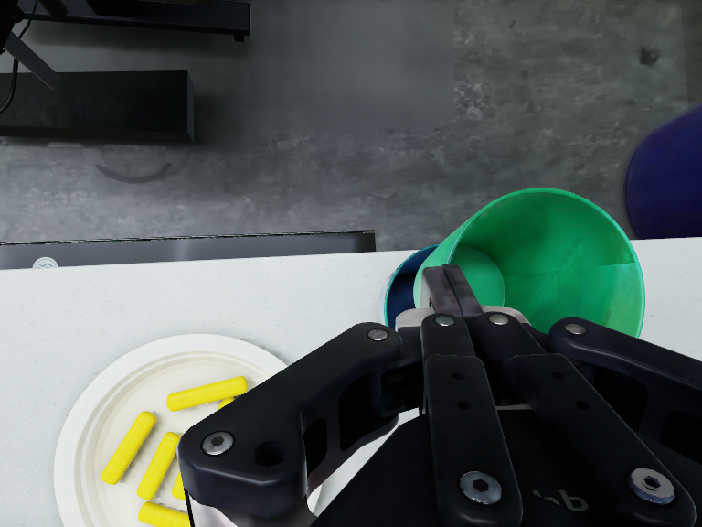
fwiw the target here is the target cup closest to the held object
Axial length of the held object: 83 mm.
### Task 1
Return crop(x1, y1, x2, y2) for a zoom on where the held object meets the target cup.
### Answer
crop(300, 180, 570, 450)
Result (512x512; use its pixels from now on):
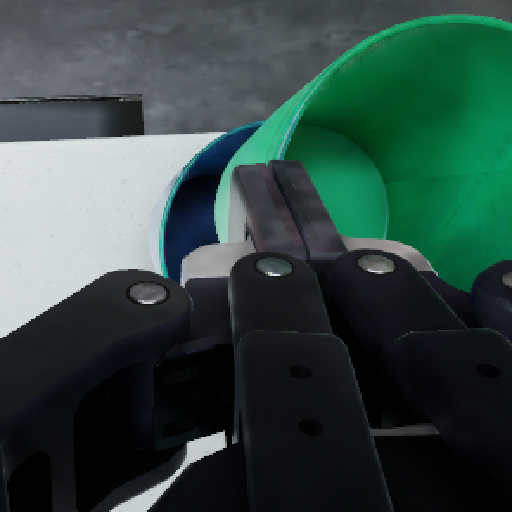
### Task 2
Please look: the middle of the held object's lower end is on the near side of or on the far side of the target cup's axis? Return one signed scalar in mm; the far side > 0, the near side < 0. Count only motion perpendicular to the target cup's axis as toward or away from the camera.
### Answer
-6
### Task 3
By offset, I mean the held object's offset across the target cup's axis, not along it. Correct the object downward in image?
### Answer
Yes
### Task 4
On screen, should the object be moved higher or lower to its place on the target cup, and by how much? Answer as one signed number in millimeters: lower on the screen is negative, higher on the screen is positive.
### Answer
-10 mm
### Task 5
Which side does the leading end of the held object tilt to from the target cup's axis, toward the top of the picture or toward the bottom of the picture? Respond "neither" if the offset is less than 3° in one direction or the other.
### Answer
neither
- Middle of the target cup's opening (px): (282, 245)
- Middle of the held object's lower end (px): (303, 212)
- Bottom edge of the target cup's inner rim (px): (271, 367)
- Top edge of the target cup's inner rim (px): (293, 124)
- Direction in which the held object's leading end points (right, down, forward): [-0.14, 0.04, 0.99]
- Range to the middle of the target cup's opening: 28.9 cm
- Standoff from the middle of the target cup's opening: 31 mm
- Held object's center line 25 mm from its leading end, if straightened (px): (340, 214)
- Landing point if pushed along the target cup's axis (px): (266, 211)
